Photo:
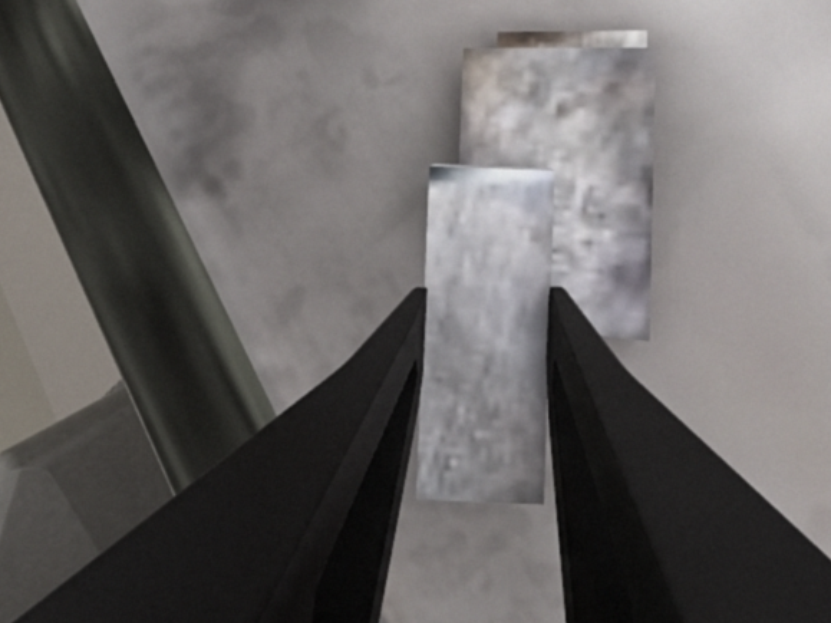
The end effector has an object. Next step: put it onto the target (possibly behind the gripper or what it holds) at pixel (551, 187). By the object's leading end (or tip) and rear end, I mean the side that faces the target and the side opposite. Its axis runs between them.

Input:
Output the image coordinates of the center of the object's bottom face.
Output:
(486, 319)
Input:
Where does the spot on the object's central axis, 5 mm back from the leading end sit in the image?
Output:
(486, 327)
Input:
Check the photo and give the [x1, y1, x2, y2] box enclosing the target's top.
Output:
[452, 46, 657, 342]
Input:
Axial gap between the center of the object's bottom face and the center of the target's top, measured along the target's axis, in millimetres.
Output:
Can't tell exactly from nearly end-on: about 6 to 19 mm. A side view would settle it.
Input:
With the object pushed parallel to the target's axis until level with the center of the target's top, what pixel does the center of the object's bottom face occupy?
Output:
(495, 304)
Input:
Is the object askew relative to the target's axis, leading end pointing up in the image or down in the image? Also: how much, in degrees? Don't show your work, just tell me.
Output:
1° up
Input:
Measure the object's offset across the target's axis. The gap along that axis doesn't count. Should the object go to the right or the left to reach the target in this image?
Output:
The right
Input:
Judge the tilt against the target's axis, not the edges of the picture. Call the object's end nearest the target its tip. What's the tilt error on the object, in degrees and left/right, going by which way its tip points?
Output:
11° left
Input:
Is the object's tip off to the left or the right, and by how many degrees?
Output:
The left, 11°
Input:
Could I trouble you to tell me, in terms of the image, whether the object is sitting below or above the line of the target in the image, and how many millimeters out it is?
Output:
Below, 31 mm
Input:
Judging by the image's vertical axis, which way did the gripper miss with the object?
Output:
Down
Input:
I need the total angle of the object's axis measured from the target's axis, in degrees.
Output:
11
